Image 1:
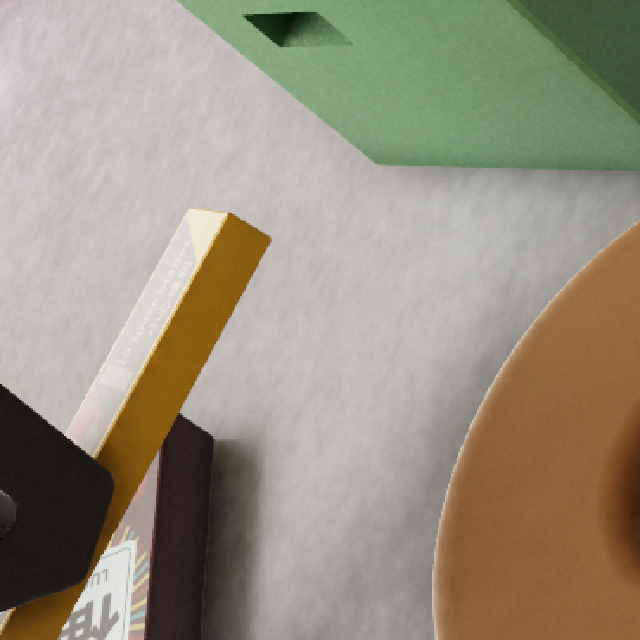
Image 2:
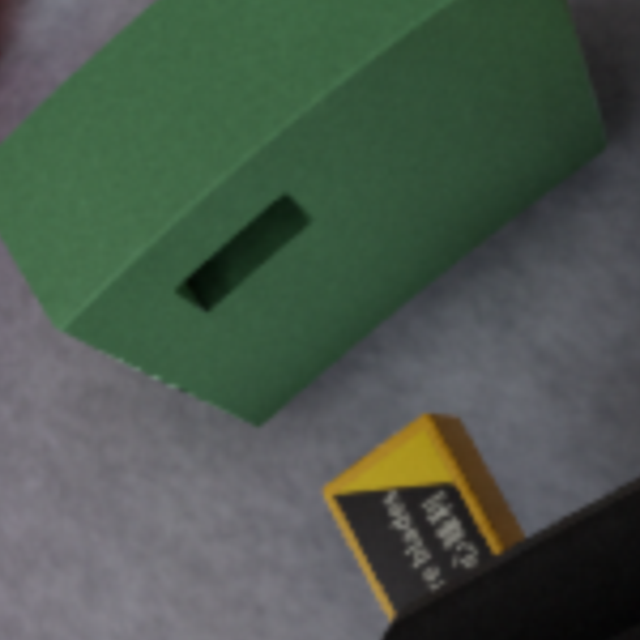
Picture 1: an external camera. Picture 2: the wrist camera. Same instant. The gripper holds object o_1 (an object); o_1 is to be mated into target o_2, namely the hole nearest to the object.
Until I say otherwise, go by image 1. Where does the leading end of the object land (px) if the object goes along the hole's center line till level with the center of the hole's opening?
(314, 48)
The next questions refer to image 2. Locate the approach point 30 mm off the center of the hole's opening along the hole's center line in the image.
(395, 454)
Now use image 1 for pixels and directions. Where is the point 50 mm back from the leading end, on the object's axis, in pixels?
(45, 562)
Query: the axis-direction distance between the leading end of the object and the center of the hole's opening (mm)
27 mm
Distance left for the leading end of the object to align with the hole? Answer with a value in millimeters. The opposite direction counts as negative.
3
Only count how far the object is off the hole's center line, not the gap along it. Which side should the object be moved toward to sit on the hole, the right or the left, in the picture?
left
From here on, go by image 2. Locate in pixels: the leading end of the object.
(388, 450)
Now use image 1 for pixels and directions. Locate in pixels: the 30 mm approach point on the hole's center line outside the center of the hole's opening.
(203, 221)
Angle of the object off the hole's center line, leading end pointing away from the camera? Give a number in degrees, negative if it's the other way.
-9
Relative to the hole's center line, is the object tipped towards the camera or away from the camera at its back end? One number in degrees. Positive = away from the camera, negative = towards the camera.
9
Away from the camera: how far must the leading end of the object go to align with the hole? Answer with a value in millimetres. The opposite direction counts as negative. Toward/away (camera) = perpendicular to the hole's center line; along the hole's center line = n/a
-3
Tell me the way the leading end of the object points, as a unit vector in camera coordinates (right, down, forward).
[0.44, -0.87, 0.23]
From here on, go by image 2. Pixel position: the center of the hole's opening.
(244, 254)
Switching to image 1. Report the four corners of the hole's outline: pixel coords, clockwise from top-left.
(240, 14), (316, 11), (355, 45), (279, 47)
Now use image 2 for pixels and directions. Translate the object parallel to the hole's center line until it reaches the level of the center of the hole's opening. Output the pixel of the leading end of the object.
(255, 273)
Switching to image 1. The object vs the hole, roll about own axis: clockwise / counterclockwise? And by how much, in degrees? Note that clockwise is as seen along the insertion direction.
Counterclockwise, 14°
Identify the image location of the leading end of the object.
(230, 221)
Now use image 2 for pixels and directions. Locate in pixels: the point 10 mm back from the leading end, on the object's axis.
(432, 532)
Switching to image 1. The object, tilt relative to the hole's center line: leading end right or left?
Right
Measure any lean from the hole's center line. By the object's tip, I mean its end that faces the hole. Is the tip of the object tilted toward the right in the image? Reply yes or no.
yes
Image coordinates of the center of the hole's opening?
(297, 29)
